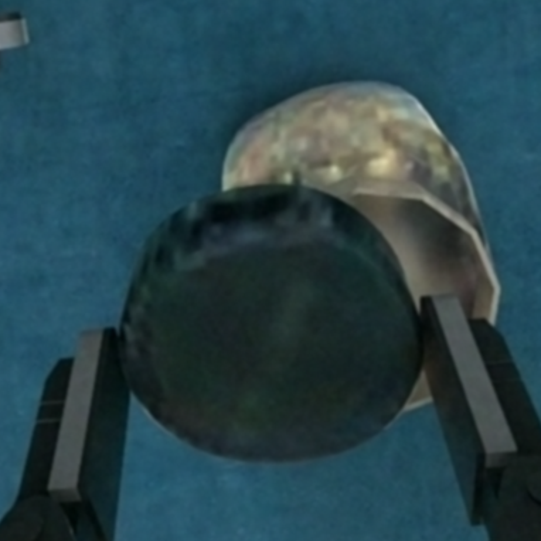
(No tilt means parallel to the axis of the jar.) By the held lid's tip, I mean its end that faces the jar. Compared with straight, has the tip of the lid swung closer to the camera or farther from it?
closer

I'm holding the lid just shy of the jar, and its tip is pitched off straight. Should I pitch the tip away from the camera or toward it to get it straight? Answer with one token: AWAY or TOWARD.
AWAY

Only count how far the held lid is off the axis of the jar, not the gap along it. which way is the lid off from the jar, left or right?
left

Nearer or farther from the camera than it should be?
nearer

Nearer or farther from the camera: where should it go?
farther
